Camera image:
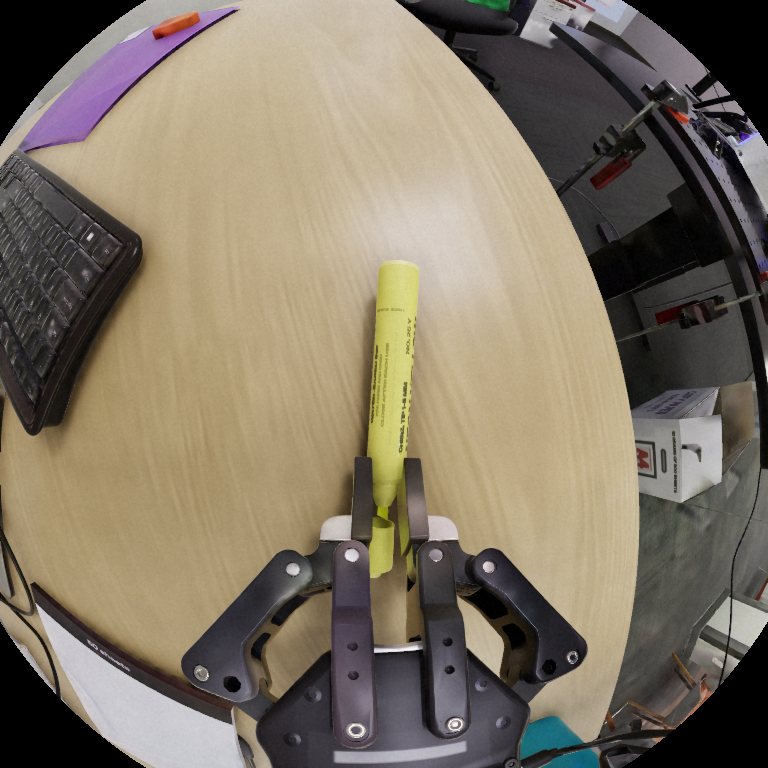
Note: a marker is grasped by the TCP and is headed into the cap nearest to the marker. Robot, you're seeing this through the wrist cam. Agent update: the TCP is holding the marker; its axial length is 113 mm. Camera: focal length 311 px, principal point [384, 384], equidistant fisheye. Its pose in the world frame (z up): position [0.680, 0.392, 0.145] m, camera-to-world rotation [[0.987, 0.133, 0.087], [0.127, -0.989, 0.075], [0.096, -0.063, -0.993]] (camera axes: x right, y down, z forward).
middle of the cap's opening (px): [378, 522]
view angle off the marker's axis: 64°
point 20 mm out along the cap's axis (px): [384, 481]
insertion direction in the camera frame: [-0.13, 0.99, -0.08]
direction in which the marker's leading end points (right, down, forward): [-0.07, 1.00, 0.02]
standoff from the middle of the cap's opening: 2 mm
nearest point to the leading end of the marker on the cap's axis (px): [379, 518]
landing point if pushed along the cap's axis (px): [383, 523]
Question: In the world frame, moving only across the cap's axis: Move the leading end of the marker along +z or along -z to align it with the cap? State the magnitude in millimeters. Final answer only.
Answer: 0 mm
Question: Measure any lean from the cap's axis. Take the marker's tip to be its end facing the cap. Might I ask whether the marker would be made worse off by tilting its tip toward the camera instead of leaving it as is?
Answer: No
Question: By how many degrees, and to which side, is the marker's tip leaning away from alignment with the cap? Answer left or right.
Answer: 3 degrees, right
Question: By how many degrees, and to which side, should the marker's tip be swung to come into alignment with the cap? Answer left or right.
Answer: 3 degrees, left
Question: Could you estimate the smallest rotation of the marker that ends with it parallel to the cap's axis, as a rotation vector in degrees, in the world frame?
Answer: [-5, 0, -4]
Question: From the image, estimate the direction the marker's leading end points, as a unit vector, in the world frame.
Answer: [0.07, -0.99, -0.09]
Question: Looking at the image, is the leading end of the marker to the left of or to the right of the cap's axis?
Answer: right
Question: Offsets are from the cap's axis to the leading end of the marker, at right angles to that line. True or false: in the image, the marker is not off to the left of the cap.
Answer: True
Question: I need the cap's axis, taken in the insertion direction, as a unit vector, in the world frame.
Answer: [0.00, -1.00, 0.00]
